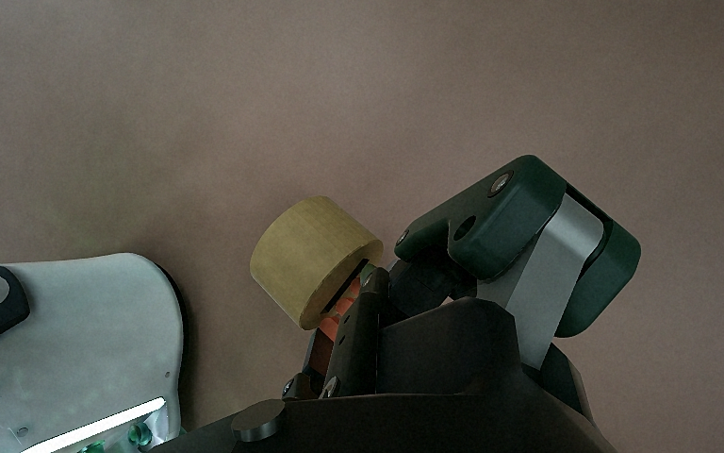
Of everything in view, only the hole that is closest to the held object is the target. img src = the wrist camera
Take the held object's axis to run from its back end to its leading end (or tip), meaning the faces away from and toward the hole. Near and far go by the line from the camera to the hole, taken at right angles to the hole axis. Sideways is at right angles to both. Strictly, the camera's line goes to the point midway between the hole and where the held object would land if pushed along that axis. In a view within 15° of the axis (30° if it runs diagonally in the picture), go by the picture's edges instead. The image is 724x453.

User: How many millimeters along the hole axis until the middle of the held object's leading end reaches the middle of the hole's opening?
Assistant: 3 mm
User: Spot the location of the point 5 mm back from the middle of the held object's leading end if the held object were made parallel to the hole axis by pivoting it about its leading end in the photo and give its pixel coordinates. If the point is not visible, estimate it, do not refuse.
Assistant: (347, 307)
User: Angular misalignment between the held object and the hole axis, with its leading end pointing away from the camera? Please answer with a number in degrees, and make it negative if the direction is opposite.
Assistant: 0
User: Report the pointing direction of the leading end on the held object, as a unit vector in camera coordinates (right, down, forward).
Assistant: [-0.72, -0.59, 0.36]
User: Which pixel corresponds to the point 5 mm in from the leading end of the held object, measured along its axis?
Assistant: (347, 307)
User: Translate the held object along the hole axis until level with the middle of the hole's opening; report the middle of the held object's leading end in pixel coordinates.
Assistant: (335, 296)
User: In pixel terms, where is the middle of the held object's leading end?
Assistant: (339, 300)
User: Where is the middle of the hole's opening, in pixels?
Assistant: (345, 286)
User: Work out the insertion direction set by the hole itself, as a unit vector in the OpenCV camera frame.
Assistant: [-0.72, -0.60, 0.36]
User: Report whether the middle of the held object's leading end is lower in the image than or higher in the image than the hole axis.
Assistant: lower
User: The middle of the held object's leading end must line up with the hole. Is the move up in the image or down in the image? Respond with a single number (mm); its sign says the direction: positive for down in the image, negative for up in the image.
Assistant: -6
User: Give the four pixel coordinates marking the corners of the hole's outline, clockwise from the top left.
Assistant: (363, 258), (369, 259), (328, 312), (319, 314)
